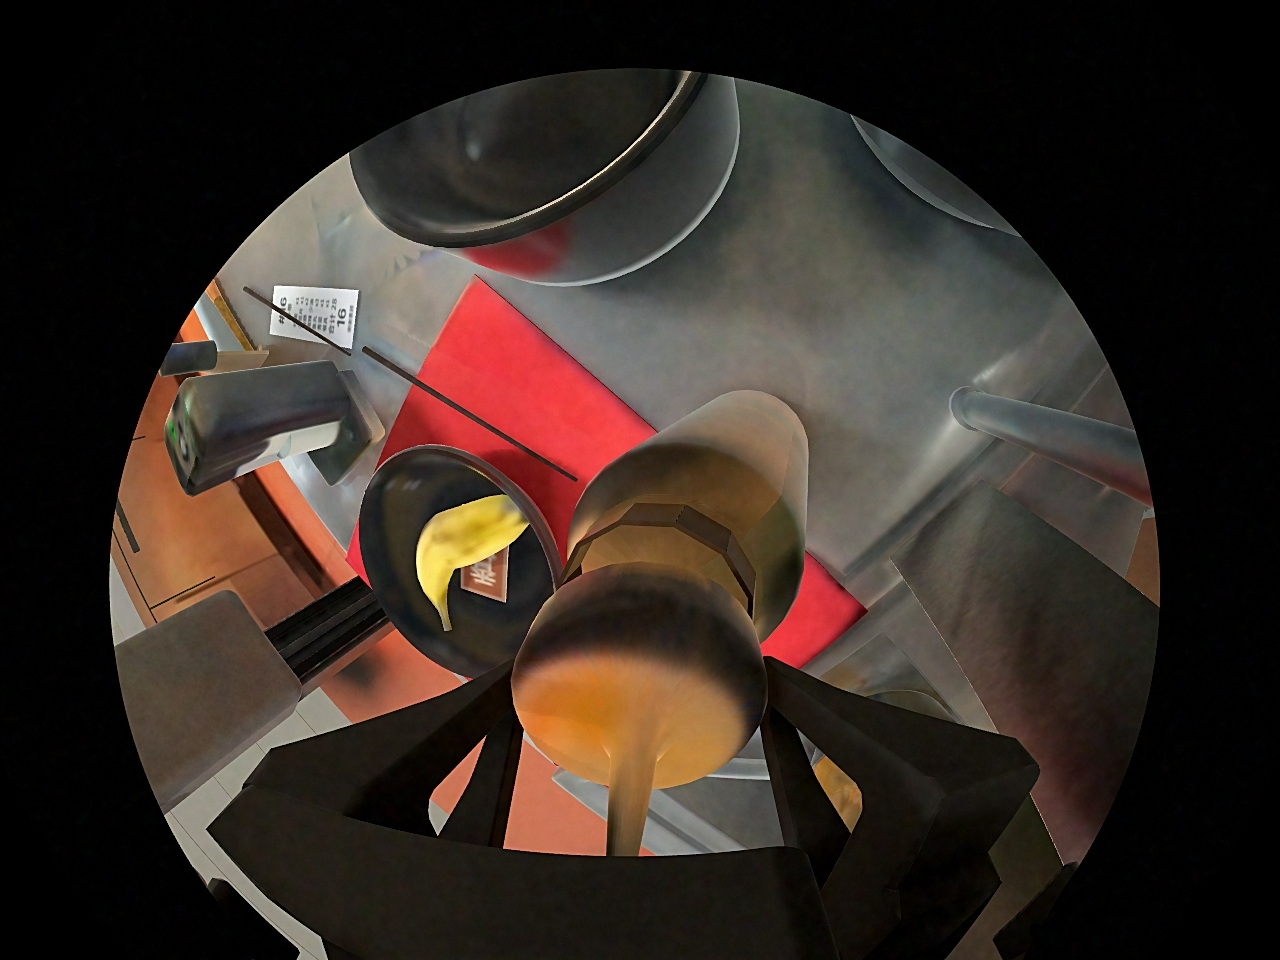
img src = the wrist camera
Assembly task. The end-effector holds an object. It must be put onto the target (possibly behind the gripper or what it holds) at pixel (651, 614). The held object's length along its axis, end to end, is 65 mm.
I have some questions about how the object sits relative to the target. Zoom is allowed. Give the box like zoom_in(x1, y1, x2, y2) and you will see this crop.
zoom_in(410, 340, 900, 830)
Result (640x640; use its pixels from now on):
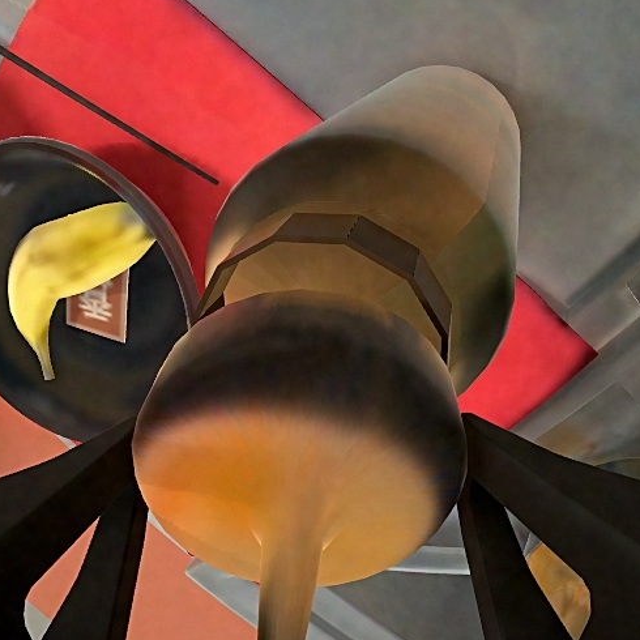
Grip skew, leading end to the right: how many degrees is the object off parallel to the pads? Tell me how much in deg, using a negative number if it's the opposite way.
1
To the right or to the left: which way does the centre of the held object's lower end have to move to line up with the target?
left
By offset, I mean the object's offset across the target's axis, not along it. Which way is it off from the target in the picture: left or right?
Right
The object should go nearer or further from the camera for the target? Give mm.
Nearer, 9 mm.
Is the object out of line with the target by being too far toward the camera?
No
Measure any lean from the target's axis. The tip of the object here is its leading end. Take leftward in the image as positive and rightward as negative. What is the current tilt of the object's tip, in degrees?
14°
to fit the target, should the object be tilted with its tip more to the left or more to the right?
right
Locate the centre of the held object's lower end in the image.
(305, 426)
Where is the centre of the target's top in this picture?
(315, 358)
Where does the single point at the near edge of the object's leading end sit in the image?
(363, 296)
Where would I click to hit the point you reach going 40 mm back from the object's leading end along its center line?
(305, 580)
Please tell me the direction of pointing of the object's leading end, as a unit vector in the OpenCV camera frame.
[0.01, -0.26, 0.97]
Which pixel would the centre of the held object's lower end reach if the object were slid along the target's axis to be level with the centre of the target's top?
(317, 399)
